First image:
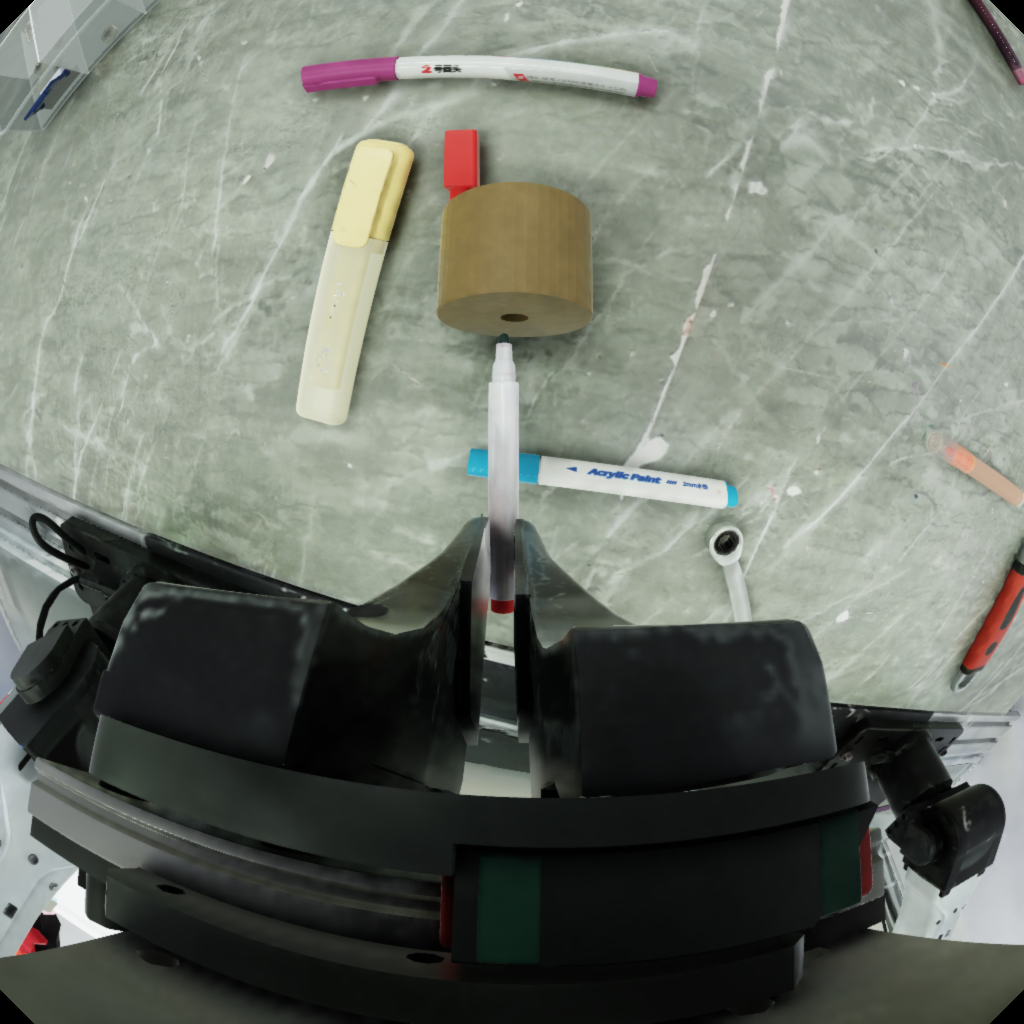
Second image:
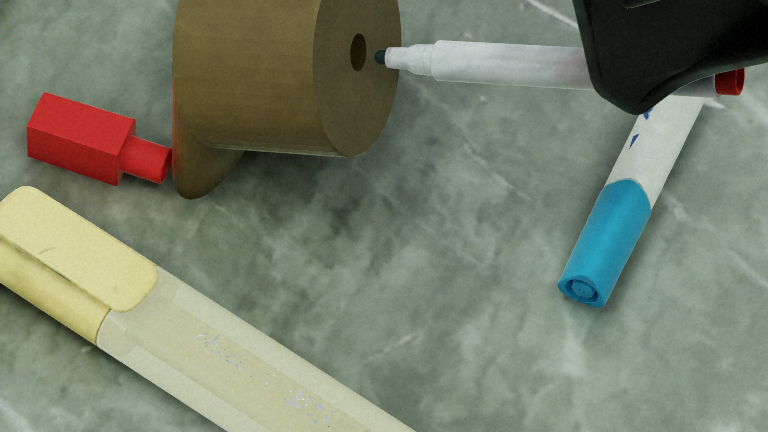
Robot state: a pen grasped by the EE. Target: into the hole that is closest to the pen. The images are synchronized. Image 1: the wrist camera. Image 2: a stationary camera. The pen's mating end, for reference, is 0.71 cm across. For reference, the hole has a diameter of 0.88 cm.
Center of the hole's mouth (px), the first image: x=514, y=317
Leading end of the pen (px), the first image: x=504, y=333
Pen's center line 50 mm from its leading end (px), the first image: x=503, y=495
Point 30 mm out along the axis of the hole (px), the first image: x=512, y=411
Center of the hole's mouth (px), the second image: x=358, y=52
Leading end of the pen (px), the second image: x=374, y=56
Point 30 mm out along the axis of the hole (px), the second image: x=477, y=59
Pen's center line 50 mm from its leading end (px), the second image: x=580, y=68
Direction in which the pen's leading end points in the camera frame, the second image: [-0.92, -0.07, 0.39]
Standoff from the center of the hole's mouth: 5.9 mm
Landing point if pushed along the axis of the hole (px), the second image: x=351, y=55
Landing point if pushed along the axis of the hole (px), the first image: x=504, y=315
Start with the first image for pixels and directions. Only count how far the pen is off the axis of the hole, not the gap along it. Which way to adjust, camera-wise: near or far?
Far.
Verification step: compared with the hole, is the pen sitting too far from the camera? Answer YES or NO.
NO
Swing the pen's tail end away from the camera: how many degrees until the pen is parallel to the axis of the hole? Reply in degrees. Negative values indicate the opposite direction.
-1
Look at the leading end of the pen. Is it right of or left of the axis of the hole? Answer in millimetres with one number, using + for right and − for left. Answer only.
-3.1
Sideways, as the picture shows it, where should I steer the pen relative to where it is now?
Further right
